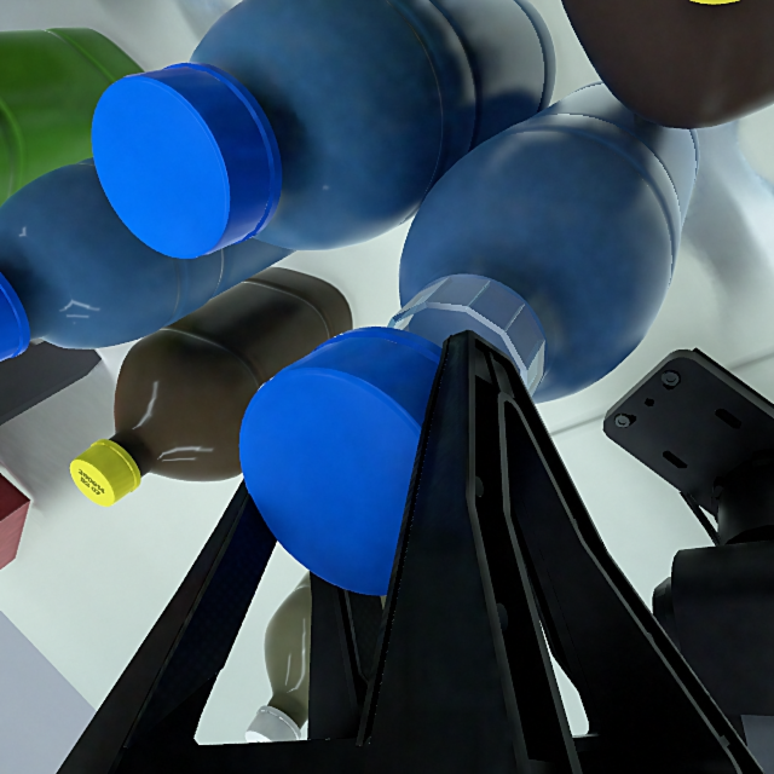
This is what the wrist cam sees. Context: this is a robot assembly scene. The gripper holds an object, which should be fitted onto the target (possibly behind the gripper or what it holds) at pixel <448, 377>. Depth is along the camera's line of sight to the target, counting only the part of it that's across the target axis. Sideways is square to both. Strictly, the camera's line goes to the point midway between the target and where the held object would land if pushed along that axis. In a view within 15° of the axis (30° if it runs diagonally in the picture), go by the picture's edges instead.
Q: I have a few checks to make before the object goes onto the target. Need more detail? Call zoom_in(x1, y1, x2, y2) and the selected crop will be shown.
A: zoom_in(260, 180, 670, 590)
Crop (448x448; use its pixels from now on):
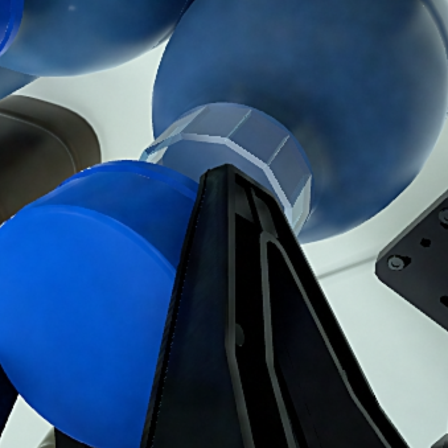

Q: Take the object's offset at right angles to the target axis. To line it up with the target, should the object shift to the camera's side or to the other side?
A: the other side

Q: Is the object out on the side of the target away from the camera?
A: No

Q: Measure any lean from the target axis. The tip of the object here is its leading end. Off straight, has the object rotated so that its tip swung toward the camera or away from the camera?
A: Away from the camera

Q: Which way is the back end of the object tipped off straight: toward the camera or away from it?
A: The back end is tipped toward the camera.

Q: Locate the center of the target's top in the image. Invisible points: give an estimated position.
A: [205, 215]

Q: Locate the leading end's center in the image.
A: [143, 284]

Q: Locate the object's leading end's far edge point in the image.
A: [87, 355]

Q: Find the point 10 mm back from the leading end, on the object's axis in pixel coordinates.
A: [113, 310]

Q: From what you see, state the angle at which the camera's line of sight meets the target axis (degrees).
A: 36

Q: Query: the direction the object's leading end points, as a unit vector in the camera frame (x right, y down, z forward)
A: [0.48, -0.34, 0.81]

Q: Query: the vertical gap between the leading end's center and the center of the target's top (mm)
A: 29.7

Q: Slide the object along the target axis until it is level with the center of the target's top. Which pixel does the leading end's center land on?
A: [206, 203]
